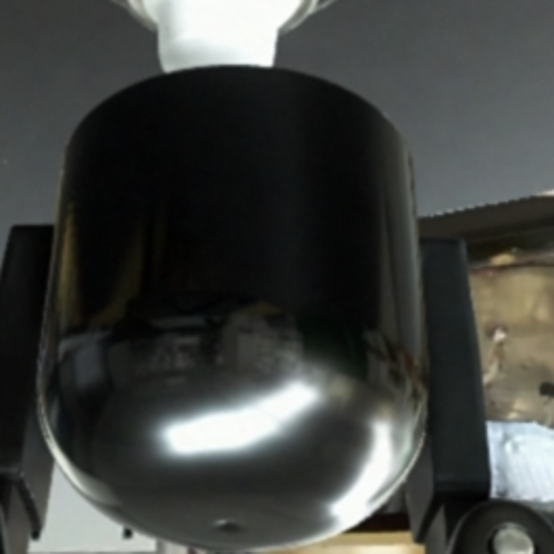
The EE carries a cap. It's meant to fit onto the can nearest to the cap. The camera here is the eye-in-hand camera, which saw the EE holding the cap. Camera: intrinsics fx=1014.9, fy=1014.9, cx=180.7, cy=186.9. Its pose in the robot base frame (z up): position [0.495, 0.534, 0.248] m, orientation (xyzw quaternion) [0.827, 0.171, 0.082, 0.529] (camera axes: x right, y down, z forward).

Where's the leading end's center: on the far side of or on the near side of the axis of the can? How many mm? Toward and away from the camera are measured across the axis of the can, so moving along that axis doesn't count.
Far side, 7.4 mm

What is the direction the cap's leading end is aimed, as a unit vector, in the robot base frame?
[0.08, -0.19, -0.98]

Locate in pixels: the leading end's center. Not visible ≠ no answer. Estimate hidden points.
x=235, y=183

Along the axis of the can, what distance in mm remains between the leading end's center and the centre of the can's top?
16.5 mm

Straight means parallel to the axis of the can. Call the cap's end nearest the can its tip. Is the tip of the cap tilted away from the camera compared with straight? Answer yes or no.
yes

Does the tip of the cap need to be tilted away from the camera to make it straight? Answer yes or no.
no

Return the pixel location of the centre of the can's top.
x=215, y=65

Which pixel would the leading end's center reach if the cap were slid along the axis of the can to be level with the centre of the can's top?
x=237, y=90

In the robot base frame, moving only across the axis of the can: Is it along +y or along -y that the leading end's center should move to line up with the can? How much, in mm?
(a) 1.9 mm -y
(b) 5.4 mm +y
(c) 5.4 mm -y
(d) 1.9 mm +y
b

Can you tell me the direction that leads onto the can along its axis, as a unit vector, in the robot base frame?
[0.00, 0.00, -1.00]

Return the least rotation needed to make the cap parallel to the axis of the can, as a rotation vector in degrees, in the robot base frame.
[11, 4, 0]

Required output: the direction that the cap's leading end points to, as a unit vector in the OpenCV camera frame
[0.05, -0.80, 0.60]

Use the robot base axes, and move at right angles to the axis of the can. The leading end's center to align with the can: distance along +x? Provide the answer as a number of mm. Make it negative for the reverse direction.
-6.2
